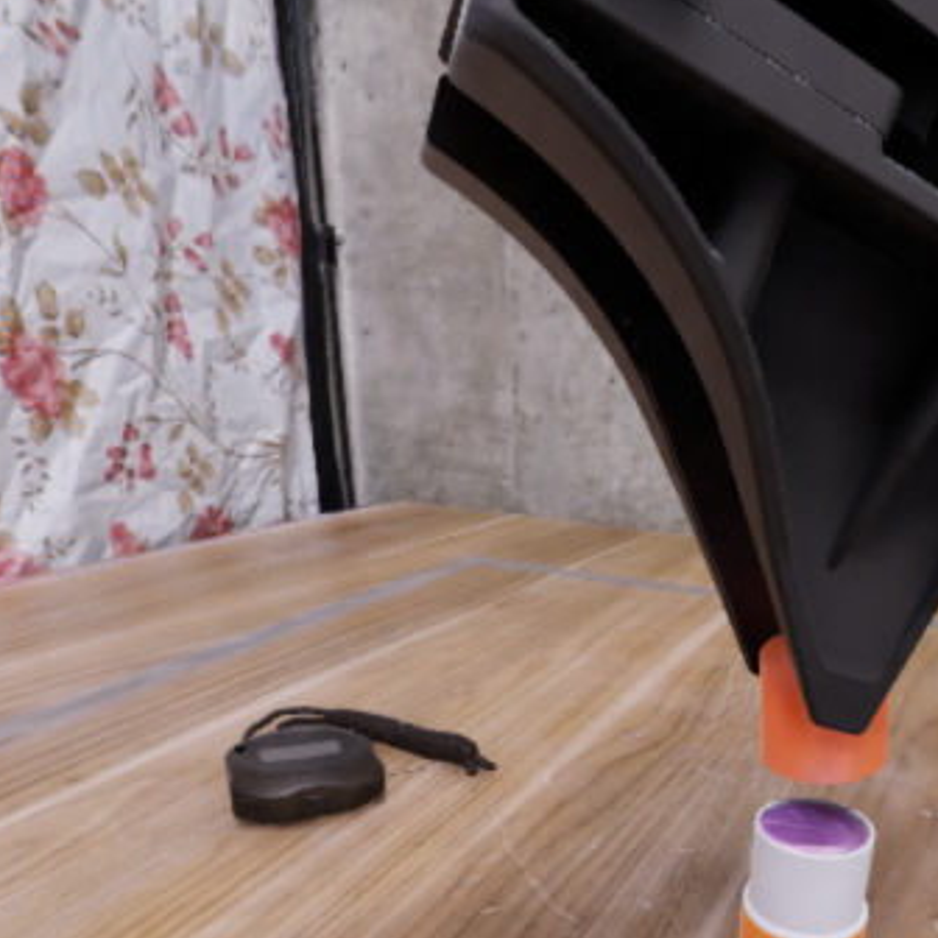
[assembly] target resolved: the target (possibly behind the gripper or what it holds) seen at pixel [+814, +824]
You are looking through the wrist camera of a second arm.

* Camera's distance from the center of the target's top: 17.6 cm
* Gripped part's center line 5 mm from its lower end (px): [823, 733]
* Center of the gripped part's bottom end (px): [823, 753]
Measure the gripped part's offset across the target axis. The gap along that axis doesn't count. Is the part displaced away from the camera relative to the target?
Yes
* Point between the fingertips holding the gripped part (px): [802, 703]
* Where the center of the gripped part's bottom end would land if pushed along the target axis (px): [818, 793]
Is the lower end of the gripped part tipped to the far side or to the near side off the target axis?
Far side
